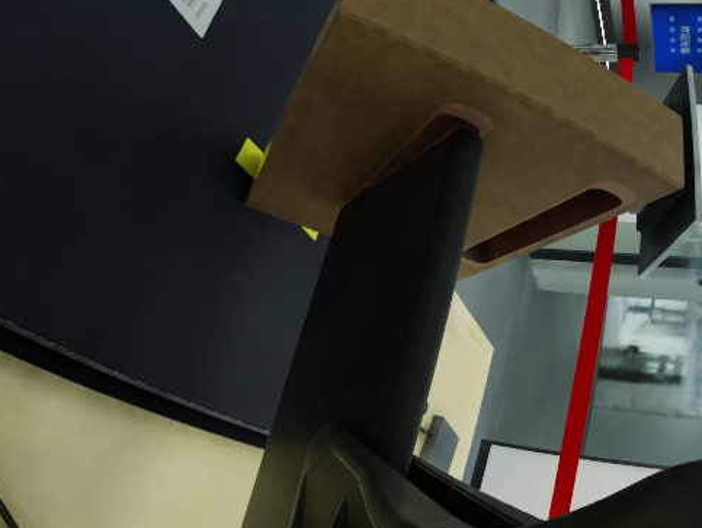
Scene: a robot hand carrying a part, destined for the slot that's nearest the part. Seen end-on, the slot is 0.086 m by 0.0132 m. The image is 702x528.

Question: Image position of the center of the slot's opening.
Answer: x=399, y=177
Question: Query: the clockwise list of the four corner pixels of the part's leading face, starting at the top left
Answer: x=341, y=204, x=462, y=120, x=487, y=134, x=360, y=213
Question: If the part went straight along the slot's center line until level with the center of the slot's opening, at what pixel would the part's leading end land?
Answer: x=402, y=174
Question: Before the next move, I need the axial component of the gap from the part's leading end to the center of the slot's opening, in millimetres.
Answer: 1
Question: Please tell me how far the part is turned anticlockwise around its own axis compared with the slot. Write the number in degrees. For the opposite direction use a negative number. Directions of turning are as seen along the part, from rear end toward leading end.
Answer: -5
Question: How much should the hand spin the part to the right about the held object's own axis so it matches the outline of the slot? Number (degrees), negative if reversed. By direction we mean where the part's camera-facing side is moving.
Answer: -5
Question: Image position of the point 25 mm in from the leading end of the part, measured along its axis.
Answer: x=381, y=247
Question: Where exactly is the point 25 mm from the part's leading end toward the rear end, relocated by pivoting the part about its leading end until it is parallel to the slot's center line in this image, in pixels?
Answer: x=382, y=248
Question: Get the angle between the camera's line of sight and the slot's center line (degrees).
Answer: 63
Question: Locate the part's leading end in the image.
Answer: x=401, y=175
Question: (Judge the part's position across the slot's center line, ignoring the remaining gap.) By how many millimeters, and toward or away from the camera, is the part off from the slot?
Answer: 3 mm toward the camera.
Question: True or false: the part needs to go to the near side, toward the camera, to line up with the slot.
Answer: False
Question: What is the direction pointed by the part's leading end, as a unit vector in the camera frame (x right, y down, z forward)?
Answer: [0.27, -0.90, 0.35]
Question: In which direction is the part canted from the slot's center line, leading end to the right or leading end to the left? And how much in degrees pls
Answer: 1° right
